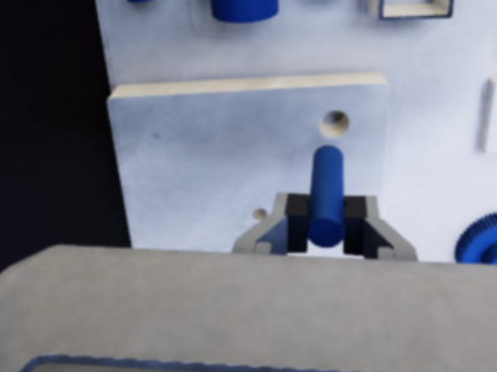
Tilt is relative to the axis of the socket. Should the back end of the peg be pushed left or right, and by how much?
Right, 10°
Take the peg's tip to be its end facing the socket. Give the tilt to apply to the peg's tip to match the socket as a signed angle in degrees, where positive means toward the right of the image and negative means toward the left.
-10°
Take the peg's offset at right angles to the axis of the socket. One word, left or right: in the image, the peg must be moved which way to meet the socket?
right
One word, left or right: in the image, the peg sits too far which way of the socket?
left
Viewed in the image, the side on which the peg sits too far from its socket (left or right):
Left
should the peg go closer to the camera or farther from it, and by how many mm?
closer to the camera, 4.1 mm
